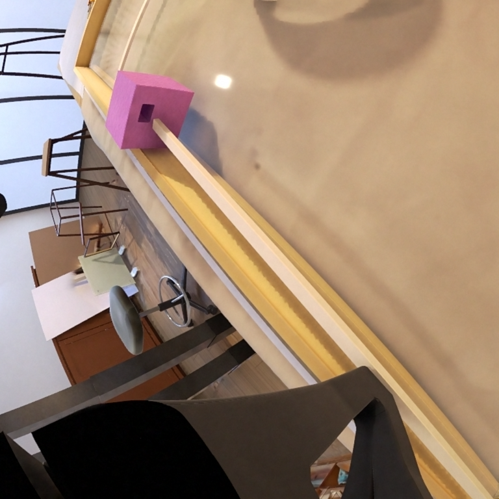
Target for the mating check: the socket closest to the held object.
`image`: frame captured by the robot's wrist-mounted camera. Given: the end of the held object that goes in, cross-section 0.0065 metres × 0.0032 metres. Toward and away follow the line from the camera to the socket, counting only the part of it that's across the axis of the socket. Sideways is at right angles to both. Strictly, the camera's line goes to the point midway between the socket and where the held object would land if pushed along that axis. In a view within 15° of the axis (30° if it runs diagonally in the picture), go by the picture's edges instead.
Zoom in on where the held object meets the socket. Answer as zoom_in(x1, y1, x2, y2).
zoom_in(110, 70, 210, 170)
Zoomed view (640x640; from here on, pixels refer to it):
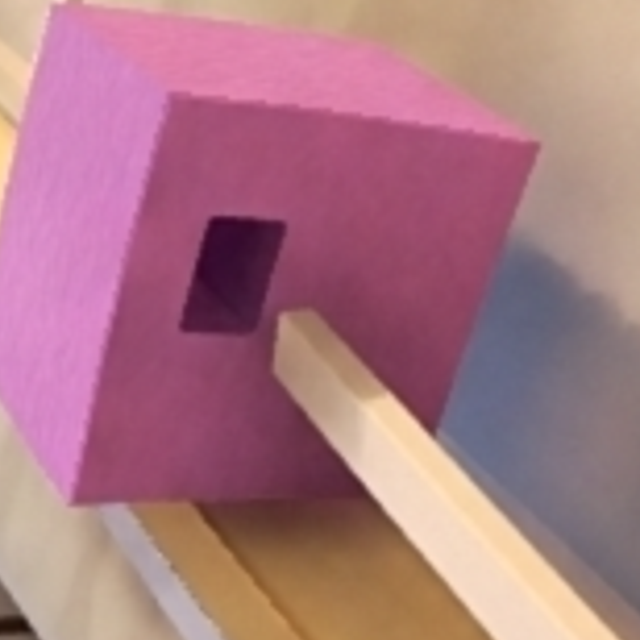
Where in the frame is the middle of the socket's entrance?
[232, 276]
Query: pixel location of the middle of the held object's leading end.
[292, 341]
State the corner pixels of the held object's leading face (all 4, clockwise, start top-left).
[279, 311], [314, 307], [306, 370], [271, 374]
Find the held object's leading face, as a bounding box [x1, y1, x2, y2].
[271, 307, 314, 374]
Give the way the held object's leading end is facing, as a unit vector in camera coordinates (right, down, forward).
[-0.60, -0.70, 0.39]
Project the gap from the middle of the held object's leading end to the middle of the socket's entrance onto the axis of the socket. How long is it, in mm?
1.9 mm
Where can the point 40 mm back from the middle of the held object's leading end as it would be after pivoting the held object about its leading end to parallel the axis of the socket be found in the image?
[523, 570]
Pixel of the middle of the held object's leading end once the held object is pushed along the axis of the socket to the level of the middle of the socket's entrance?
[284, 332]
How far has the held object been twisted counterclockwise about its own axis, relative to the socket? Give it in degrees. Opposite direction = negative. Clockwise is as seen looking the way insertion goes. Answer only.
9
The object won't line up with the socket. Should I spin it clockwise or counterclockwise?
Spin it 9° clockwise.
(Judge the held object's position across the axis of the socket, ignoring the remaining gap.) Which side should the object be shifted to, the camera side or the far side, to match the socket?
The camera side, 8.2 mm.
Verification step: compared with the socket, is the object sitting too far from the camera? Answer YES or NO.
YES
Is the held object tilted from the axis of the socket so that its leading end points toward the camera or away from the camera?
away
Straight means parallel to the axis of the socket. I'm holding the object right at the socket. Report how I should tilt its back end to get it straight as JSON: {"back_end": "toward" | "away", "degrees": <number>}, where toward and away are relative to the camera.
{"back_end": "away", "degrees": 3}
